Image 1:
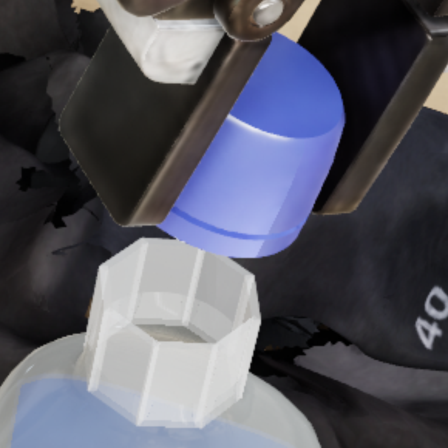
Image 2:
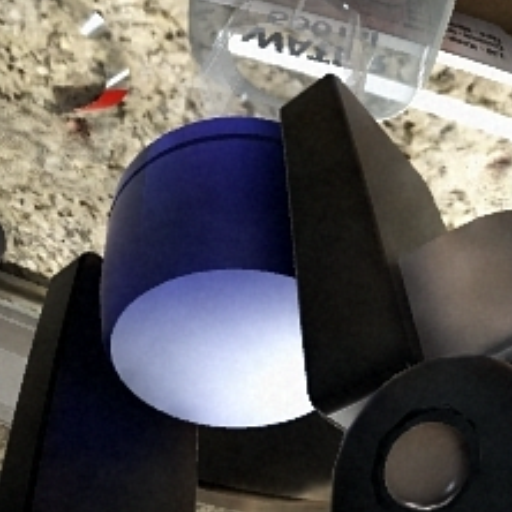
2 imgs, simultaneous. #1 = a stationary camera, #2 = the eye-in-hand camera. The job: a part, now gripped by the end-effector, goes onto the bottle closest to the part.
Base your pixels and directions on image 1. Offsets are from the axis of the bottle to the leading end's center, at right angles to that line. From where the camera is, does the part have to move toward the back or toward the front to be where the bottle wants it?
back

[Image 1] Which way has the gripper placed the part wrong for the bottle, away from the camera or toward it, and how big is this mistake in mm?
Toward the camera, 4 mm.

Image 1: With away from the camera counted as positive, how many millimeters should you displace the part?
4 mm

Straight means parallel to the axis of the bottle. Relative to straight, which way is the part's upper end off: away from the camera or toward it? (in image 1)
Its upper end is off away from the camera.

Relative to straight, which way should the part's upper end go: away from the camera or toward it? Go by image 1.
Its upper end should go toward the camera.

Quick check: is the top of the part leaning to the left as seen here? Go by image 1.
No.
